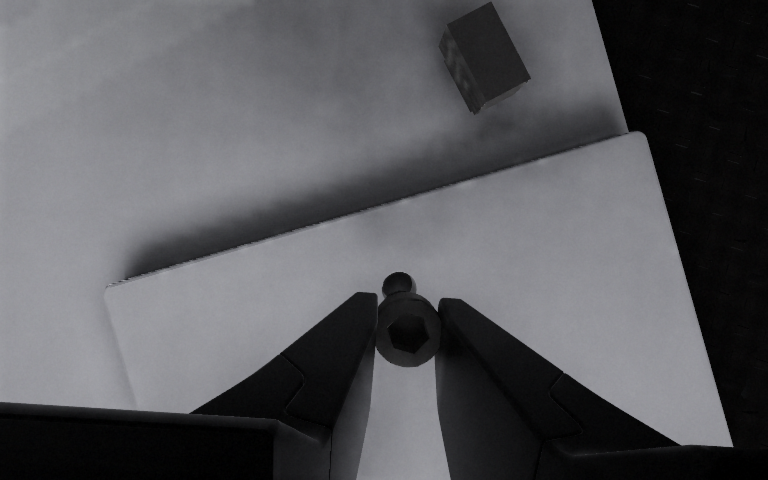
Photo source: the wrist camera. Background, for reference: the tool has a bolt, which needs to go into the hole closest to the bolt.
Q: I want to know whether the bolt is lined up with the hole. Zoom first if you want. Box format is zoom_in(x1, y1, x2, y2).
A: zoom_in(360, 250, 460, 350)
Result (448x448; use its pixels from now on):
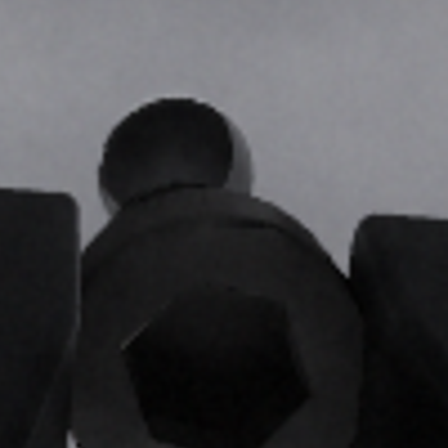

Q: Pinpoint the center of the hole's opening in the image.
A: (175, 174)

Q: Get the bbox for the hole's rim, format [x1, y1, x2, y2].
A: [100, 97, 251, 249]

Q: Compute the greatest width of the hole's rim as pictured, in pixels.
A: 153

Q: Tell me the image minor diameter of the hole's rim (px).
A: 149

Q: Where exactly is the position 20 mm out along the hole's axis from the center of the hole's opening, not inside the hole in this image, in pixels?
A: (198, 214)

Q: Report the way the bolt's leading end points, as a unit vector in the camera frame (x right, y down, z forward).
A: [-0.03, -0.04, 1.00]

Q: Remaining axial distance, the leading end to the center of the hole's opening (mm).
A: Unclear when looking along the axis: about 6 to 22 mm. A look from the side would help.

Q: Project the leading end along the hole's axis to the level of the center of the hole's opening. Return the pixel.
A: (159, 215)

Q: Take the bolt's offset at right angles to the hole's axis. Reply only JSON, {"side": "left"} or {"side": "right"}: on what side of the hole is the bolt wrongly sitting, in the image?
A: {"side": "left"}

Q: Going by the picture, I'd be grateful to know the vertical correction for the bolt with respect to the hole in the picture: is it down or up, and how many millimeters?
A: Up, 2 mm

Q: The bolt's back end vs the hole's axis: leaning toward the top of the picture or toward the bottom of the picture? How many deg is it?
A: 1° down
